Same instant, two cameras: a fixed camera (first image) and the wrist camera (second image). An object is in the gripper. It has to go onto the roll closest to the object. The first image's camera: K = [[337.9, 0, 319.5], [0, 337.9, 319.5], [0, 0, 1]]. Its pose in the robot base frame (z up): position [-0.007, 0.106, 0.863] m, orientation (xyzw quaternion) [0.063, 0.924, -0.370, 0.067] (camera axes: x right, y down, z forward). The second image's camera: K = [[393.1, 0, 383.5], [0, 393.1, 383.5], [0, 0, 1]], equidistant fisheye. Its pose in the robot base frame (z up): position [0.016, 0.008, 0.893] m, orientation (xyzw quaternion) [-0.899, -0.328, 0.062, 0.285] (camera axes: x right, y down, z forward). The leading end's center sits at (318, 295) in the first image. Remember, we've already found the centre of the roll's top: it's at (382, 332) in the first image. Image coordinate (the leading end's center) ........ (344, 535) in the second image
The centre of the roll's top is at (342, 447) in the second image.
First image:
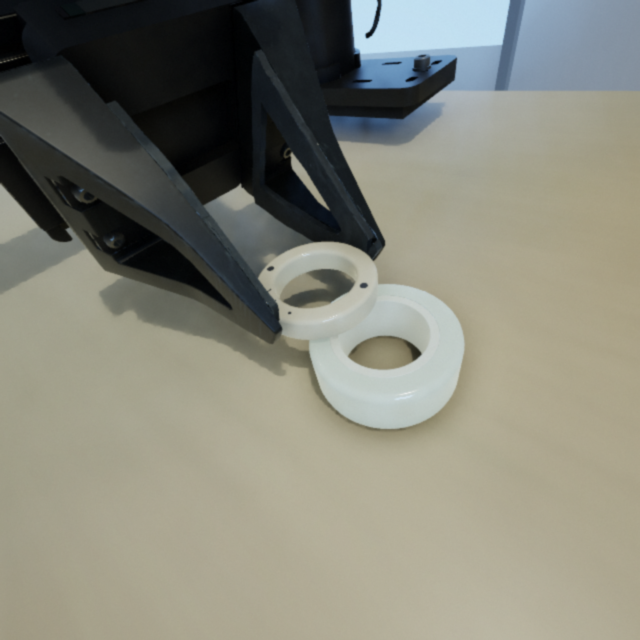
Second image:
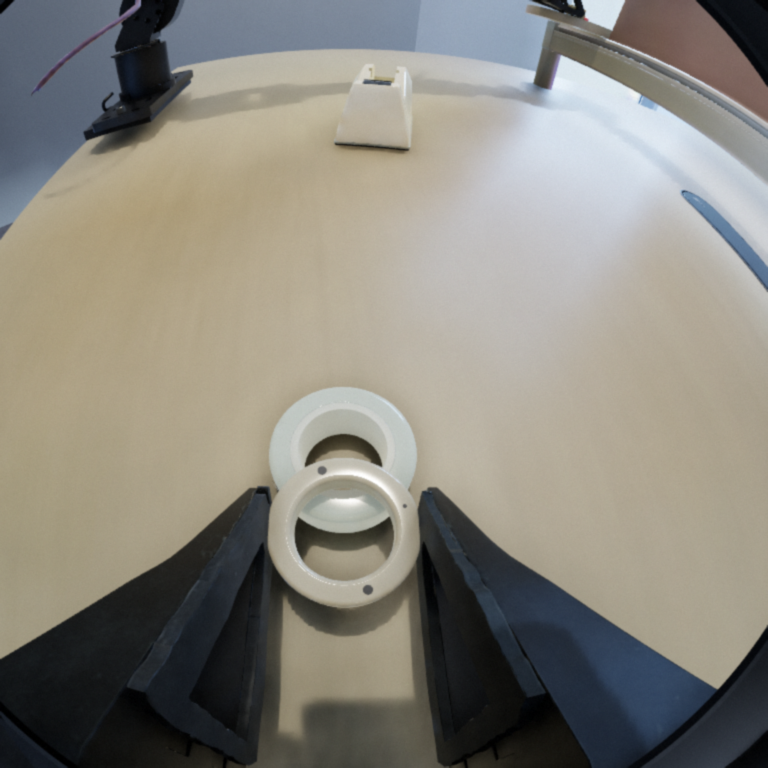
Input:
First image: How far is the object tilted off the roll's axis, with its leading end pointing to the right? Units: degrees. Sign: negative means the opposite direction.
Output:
-1
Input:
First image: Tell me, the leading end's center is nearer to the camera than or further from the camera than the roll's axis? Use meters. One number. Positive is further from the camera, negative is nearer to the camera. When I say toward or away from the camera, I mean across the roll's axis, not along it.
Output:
0.0190
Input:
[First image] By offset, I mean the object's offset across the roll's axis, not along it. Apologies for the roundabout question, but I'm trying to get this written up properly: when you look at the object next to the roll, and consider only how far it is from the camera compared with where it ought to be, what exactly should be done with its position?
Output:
Move it closer to the camera
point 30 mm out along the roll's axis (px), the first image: (378, 244)
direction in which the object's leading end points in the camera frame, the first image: [0.16, 0.67, 0.72]
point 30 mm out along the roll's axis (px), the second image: (340, 392)
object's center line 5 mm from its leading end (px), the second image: (343, 531)
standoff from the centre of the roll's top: 0.0007 m
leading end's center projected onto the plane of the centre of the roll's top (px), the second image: (344, 535)
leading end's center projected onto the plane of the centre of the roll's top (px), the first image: (319, 297)
